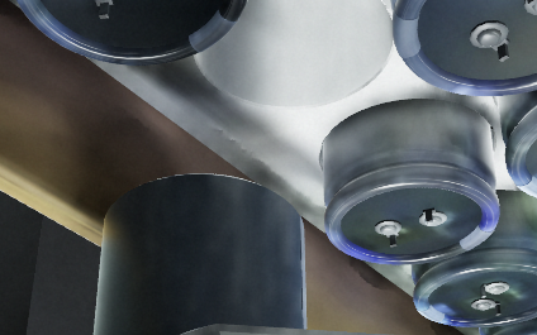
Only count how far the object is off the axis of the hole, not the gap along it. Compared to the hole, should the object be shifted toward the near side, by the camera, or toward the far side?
Toward the near side, 9.6 mm.
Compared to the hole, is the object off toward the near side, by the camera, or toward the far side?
Toward the far side, 9.6 mm.
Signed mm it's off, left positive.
16.4 mm
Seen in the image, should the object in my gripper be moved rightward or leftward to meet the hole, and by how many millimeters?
Rightward, 16.4 mm
